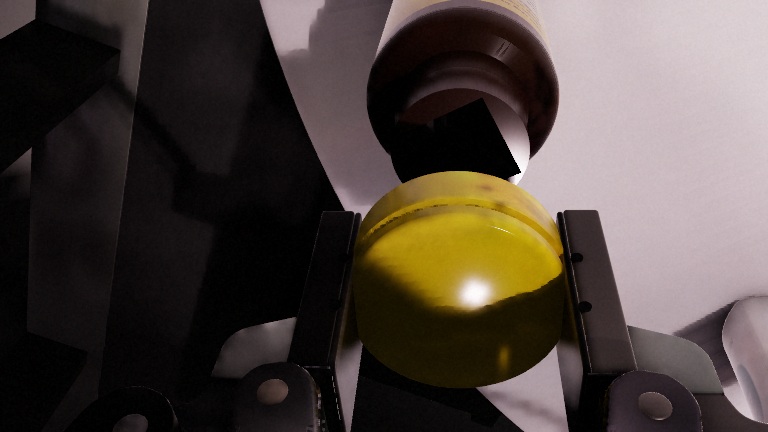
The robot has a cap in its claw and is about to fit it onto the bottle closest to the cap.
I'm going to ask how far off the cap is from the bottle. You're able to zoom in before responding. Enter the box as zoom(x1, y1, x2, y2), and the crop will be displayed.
zoom(250, 0, 660, 410)
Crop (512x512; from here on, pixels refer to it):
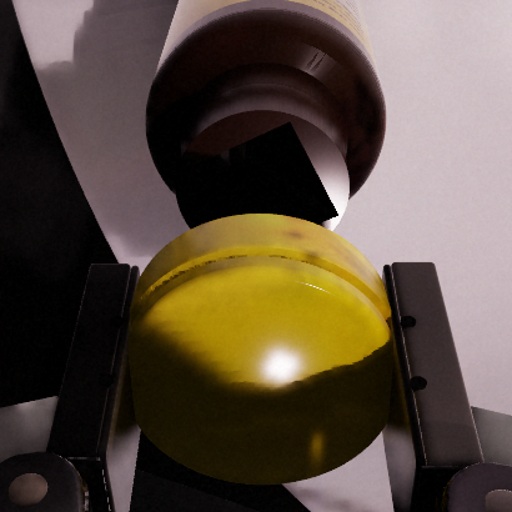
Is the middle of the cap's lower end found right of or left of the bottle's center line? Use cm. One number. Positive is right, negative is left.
0.04
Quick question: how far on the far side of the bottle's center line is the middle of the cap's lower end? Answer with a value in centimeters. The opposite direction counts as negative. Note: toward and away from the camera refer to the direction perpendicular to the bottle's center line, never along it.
0.51
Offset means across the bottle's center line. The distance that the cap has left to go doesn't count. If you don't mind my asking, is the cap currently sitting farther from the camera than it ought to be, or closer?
farther
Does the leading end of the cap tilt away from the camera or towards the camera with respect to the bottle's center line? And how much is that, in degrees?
Away, 2°
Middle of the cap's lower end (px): [258, 328]
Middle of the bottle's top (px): [261, 190]
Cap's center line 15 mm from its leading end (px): [258, 392]
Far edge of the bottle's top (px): [258, 262]
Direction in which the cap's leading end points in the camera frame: [0.09, -0.53, 0.84]
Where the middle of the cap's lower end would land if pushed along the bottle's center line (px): [262, 214]
